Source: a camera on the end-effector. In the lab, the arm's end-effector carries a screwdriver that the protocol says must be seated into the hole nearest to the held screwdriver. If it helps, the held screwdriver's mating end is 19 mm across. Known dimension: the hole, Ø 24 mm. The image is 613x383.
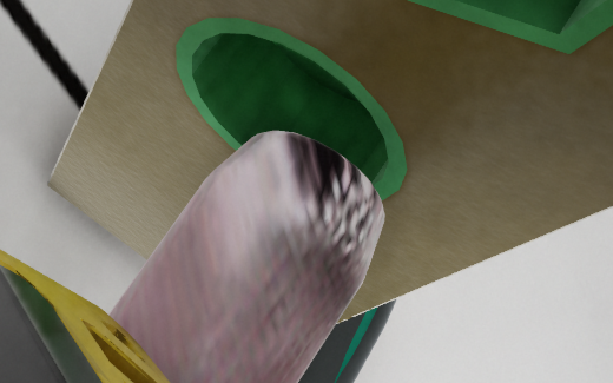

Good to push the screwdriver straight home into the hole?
No. Shift the screwdriver 6.5 mm left and 1.8 mm farther from the camera. Then push it straight in.
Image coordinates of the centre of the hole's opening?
[286, 116]
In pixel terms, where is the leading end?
[324, 170]
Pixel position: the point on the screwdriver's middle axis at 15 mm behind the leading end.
[246, 284]
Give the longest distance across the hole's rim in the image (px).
226
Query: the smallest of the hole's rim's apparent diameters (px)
110
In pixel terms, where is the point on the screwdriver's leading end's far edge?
[304, 194]
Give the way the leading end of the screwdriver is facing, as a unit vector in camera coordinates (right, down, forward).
[0.56, -0.79, 0.25]
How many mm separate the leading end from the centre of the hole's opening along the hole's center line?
3.7 mm
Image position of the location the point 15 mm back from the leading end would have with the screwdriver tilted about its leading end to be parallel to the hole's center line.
[247, 282]
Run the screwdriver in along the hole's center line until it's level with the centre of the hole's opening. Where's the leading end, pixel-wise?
[342, 144]
